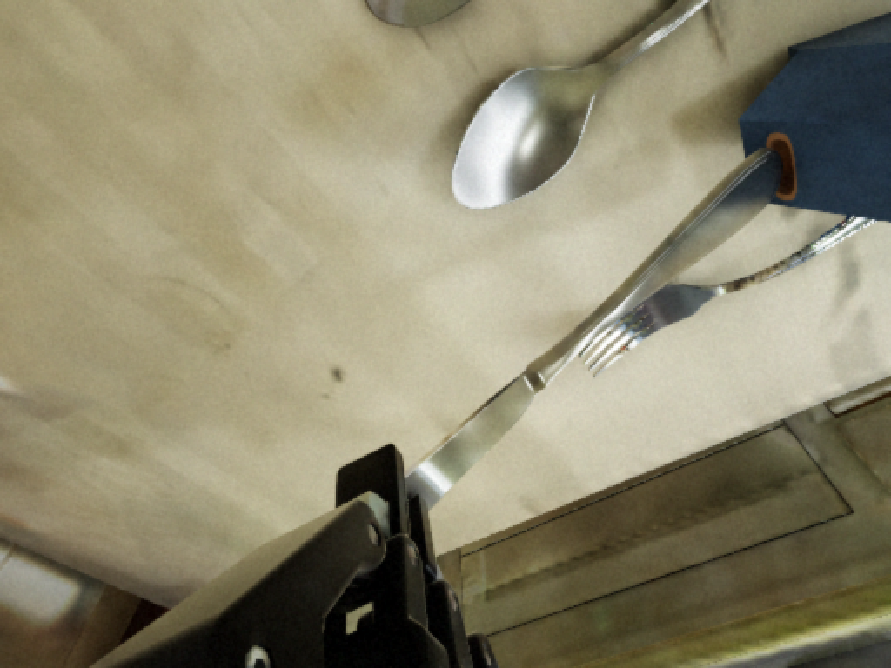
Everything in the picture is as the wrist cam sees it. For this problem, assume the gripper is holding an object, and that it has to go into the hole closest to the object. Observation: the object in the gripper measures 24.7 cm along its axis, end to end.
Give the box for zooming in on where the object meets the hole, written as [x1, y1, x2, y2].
[601, 100, 891, 390]
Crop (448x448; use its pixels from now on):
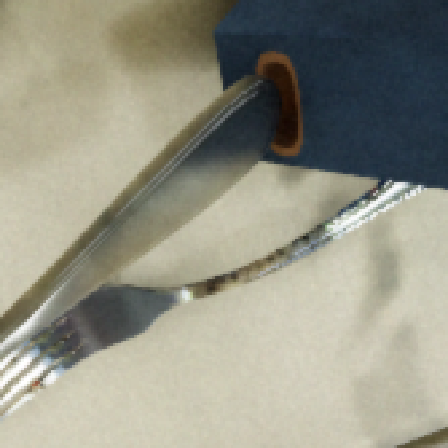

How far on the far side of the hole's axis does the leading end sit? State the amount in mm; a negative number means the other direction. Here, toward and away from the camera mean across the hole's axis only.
-5.3

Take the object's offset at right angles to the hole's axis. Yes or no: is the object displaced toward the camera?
Yes

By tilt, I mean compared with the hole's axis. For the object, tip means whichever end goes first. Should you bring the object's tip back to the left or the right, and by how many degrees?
The left, 6.7°

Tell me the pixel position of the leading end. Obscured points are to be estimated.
(273, 100)

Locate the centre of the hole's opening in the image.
(279, 106)

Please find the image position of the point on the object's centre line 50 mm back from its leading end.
(120, 237)

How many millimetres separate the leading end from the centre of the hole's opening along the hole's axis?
4.0 mm

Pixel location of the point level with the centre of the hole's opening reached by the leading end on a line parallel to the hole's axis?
(283, 88)

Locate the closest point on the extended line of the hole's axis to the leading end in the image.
(269, 118)

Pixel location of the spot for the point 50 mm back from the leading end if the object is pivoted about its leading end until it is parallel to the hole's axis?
(140, 255)
